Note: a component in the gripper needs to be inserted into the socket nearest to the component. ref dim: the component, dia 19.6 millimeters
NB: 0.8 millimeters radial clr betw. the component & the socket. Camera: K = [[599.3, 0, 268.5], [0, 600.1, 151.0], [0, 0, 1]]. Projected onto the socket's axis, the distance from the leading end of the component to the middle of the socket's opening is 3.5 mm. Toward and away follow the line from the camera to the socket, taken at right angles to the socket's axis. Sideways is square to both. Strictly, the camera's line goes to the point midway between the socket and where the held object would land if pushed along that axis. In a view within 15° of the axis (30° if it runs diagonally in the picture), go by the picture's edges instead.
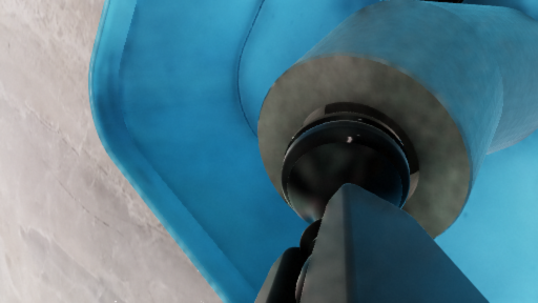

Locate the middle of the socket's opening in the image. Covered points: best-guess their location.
x=355, y=160
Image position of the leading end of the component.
x=345, y=163
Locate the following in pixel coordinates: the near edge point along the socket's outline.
x=387, y=116
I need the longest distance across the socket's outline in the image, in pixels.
130
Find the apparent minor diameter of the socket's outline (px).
103
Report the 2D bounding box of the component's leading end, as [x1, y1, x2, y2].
[285, 109, 408, 211]
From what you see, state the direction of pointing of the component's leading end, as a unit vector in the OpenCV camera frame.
[0.14, -0.54, 0.83]
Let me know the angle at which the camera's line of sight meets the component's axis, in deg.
34
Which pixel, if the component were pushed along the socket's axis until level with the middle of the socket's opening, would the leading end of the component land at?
x=353, y=152
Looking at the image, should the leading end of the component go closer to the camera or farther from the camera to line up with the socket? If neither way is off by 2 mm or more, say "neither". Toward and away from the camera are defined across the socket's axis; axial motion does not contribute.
neither
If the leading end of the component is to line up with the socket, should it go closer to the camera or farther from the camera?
farther
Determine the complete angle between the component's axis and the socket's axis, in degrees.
19
